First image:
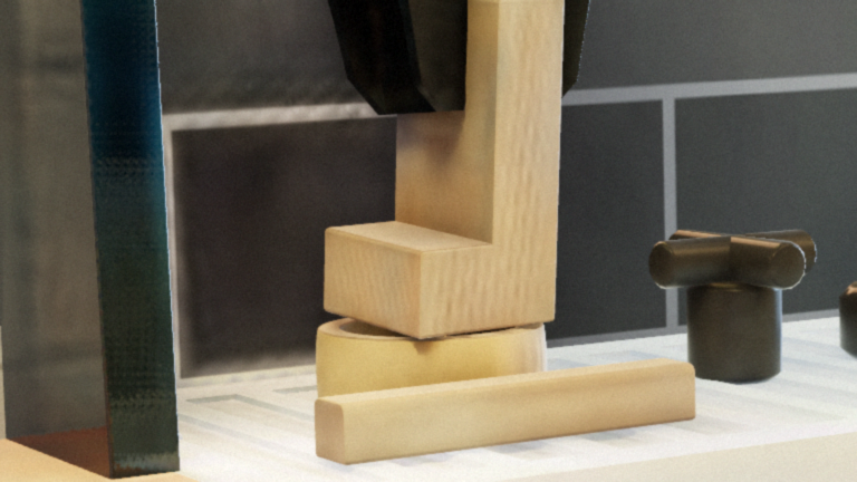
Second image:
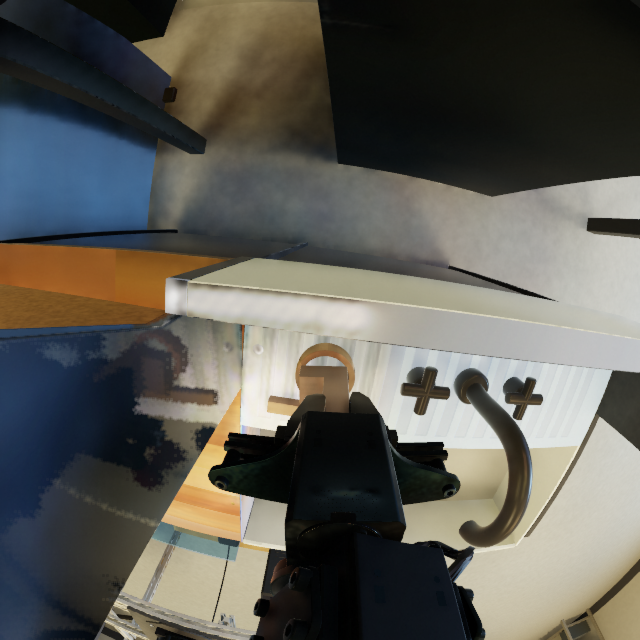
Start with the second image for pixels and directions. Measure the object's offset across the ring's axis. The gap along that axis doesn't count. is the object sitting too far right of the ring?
no
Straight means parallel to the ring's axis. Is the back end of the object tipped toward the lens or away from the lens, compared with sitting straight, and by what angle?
Away from the lens, 4.9°
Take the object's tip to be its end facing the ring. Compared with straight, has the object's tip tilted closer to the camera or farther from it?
Closer to the camera.
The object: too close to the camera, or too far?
Too far
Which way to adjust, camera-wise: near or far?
Near.
